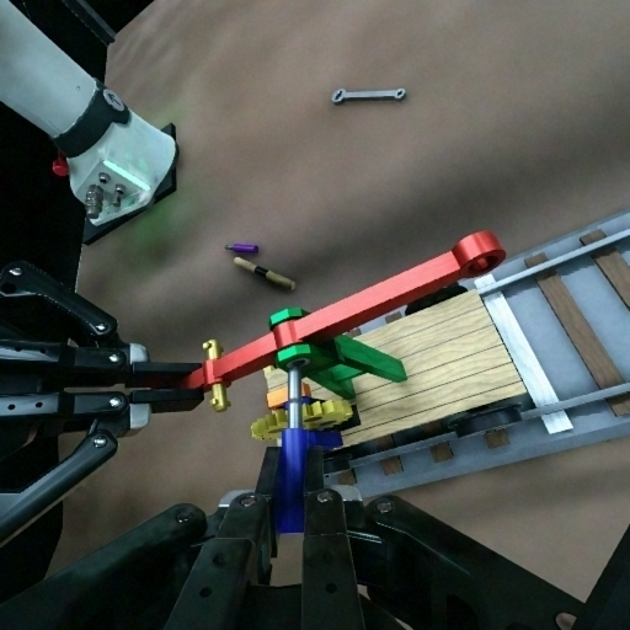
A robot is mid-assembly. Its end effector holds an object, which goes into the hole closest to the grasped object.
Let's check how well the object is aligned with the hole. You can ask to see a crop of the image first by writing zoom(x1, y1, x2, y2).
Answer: zoom(220, 310, 350, 440)
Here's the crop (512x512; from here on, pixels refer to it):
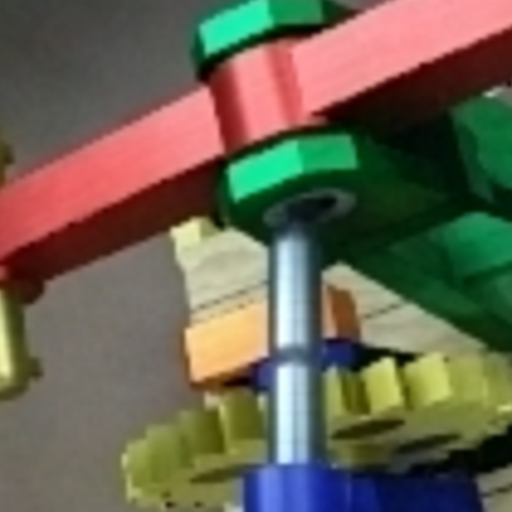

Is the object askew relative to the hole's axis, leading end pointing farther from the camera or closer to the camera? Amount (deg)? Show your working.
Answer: If it were straight, the object would be seen about 71° from end-on
It's seen about 66° from end-on
Its back end leans 71 - 66 = 5° closer to the camera, so its leading end points farther from the camera
Answer: Farther, 5°

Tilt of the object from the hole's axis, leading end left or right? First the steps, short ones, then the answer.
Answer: Leading end at (294, 226)
30 mm back along its center line: (296, 463)
If it were straight, that would be at (344, 462)
The difference has a component of 47.0 px left
At about 8.59 px/mm, that's 47.0 / 8.59 = 5.5 mm
Its back end leans asin(5.5 / 30) = 11° that way, so its leading end points right
Answer: Right

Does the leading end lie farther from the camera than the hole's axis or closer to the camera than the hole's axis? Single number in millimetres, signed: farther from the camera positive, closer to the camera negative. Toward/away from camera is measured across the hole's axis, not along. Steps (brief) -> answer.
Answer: Leading end at (294, 226), hole at (309, 208)
Gap along the axis ≈ 1.5 mm
Pushed straight in, it lands at (292, 216)
Its miss has a component of 4.2 px farther from the camera
Scale that way ≈ 2.63 px/mm
Offset = 4.2 / 2.63 = 1.6 mm
Answer: 1.6
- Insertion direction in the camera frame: [-0.22, -0.87, 0.45]
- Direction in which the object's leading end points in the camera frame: [-0.04, -0.85, 0.53]
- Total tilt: 12°
